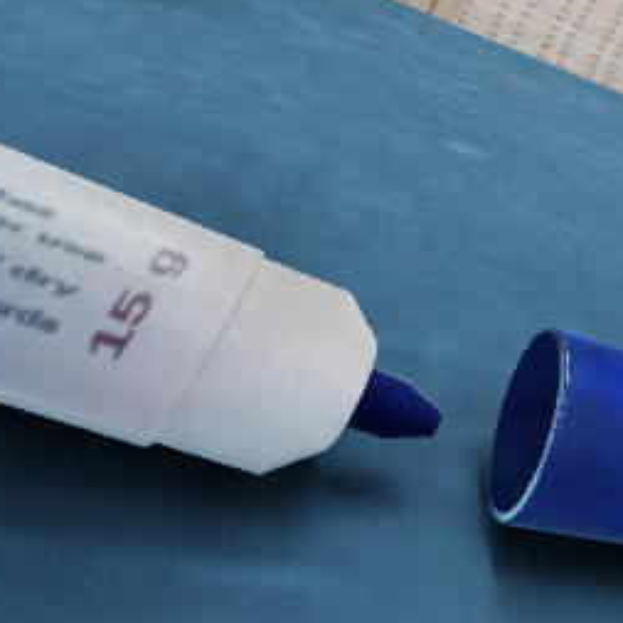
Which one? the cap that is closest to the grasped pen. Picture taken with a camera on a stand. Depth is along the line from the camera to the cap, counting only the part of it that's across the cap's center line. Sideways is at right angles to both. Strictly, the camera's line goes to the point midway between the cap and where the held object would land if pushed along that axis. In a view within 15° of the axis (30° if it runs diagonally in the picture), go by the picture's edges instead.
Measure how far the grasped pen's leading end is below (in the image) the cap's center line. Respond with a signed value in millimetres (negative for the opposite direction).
+2
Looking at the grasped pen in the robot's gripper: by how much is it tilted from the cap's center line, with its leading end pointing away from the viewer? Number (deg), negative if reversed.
+3.1
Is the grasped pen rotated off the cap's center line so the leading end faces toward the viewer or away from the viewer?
Away
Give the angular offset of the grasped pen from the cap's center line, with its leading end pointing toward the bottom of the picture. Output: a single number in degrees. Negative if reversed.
+5.2
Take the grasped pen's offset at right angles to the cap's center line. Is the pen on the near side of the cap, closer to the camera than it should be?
No
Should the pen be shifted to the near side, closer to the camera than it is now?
Yes
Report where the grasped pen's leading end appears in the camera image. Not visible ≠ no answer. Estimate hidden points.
[435, 423]
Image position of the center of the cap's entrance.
[524, 416]
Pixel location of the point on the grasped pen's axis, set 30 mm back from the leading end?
[81, 296]
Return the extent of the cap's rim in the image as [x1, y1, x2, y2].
[490, 332, 560, 512]
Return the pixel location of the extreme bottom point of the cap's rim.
[499, 512]
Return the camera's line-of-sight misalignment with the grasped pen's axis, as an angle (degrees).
71.7 degrees
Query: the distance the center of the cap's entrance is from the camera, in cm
8.2 cm
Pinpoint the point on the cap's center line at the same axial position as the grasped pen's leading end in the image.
[447, 397]
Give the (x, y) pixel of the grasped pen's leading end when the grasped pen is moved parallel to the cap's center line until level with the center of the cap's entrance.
[513, 441]
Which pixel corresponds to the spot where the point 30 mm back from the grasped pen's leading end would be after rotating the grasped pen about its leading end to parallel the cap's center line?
[57, 335]
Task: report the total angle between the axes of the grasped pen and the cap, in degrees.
6.0 degrees
